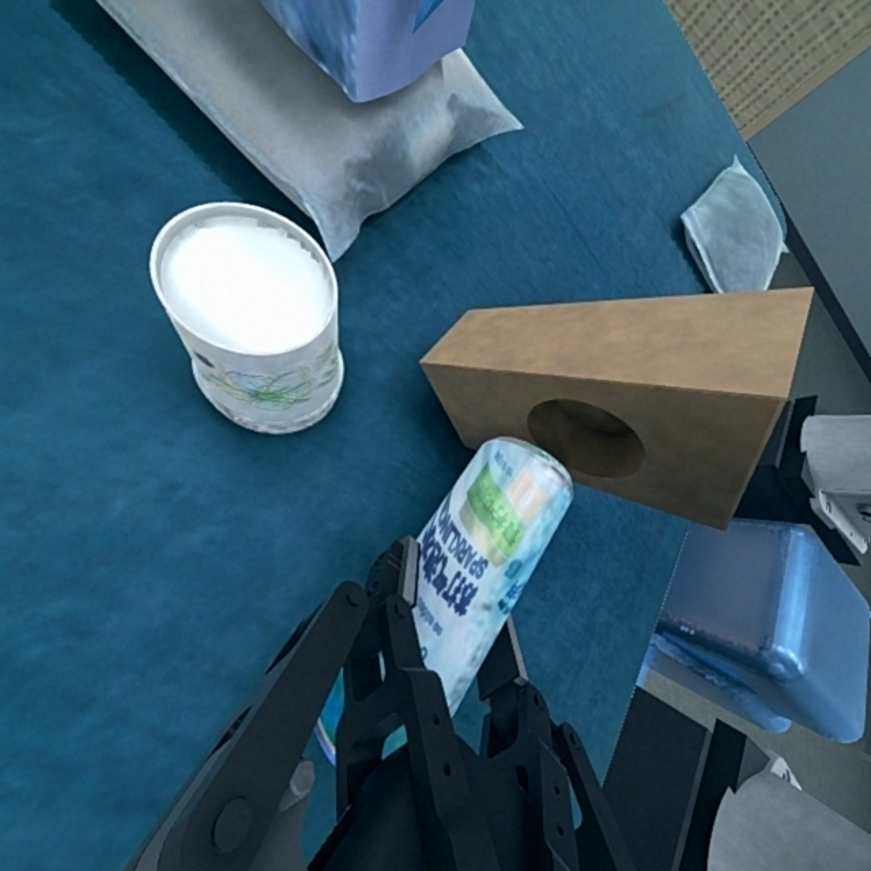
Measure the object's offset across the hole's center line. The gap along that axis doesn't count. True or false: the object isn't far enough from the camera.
False

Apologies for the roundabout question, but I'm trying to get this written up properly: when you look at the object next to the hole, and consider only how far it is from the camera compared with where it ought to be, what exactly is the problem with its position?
It's too far from the camera

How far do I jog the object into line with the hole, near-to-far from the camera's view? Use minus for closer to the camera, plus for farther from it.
-24 mm

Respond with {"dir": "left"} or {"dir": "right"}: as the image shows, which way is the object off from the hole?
{"dir": "left"}

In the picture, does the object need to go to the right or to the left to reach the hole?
It needs to go to the right.

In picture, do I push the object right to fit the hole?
Yes

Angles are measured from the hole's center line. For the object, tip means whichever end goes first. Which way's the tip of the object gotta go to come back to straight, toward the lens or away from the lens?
Away

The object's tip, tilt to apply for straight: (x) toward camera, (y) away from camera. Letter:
y
